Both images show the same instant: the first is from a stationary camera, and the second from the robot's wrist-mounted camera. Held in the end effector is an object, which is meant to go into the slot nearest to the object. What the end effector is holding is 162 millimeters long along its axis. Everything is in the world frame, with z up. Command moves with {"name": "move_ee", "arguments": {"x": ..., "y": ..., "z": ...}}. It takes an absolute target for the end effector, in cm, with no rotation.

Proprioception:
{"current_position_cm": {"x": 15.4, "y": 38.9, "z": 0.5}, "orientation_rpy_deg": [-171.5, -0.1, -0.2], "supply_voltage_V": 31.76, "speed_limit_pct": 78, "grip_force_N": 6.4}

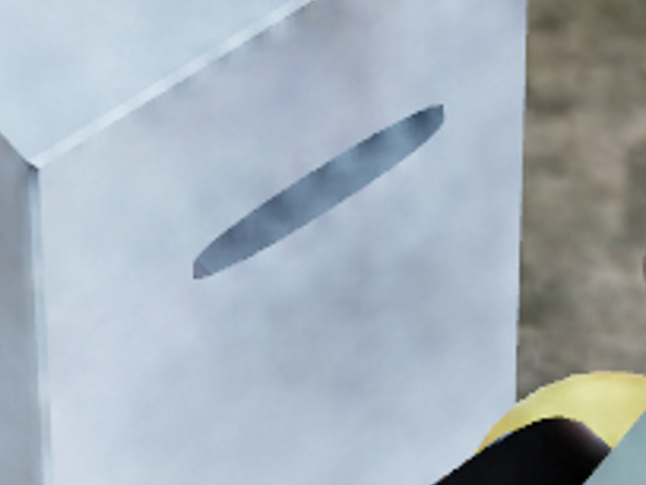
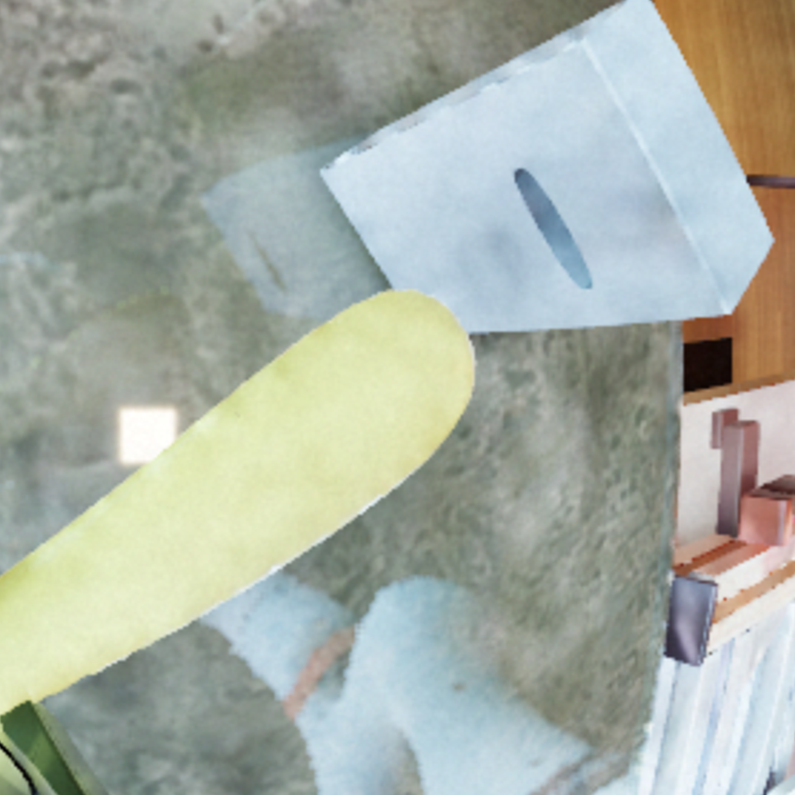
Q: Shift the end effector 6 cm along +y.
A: {"name": "move_ee", "arguments": {"x": 15.4, "y": 44.9, "z": 0.5}}

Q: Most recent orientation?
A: [-171.5, -0.1, -0.2]
